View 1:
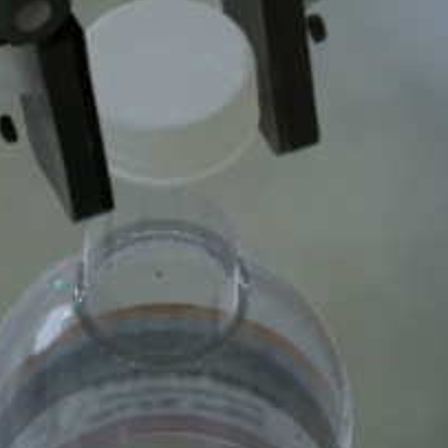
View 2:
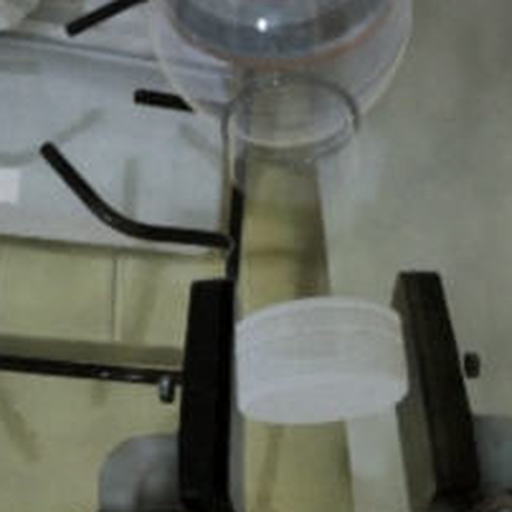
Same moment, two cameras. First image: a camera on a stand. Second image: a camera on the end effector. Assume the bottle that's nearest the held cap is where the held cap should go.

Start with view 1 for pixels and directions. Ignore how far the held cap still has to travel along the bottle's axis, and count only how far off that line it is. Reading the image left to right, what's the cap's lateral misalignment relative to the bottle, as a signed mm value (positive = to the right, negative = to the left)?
+0.7 mm
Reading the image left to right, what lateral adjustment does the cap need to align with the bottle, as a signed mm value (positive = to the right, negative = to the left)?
-0.7 mm
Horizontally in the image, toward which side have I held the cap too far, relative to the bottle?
The right.
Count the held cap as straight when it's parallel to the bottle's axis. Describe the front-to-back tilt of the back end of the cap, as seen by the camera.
Leaning away from the camera
